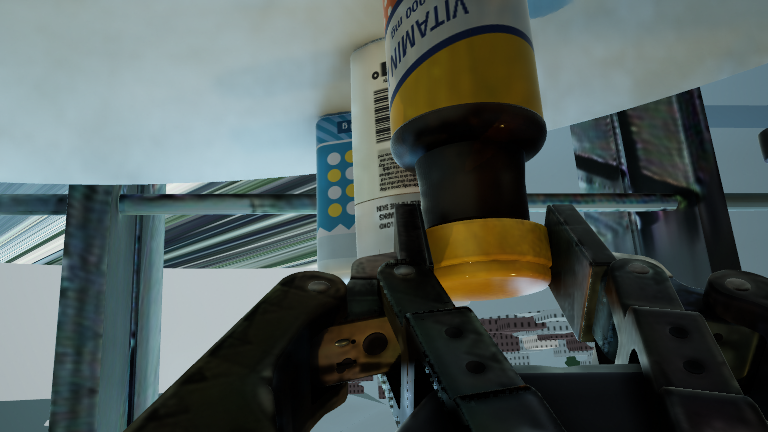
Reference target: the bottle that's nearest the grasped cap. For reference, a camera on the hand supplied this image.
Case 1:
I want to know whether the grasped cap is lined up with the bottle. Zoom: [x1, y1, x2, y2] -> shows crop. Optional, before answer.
[350, 140, 540, 330]
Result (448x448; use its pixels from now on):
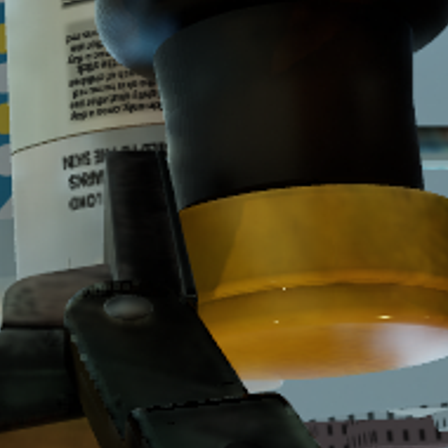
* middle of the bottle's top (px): [298, 212]
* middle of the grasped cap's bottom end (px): [301, 233]
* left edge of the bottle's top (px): [172, 223]
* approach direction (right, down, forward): [-0.05, -0.96, 0.27]
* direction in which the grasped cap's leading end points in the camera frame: [-0.04, -0.95, 0.30]
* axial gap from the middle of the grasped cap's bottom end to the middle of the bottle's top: 3.1 mm
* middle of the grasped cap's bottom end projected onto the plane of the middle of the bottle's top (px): [299, 209]
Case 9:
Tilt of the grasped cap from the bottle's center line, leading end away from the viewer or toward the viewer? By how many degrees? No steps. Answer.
2° away
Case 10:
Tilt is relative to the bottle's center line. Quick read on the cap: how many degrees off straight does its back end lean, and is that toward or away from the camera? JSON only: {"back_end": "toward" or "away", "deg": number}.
{"back_end": "toward", "deg": 2}
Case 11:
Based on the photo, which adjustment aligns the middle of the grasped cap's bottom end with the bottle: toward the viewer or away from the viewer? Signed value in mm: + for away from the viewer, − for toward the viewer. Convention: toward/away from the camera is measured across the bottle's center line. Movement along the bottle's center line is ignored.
1.6
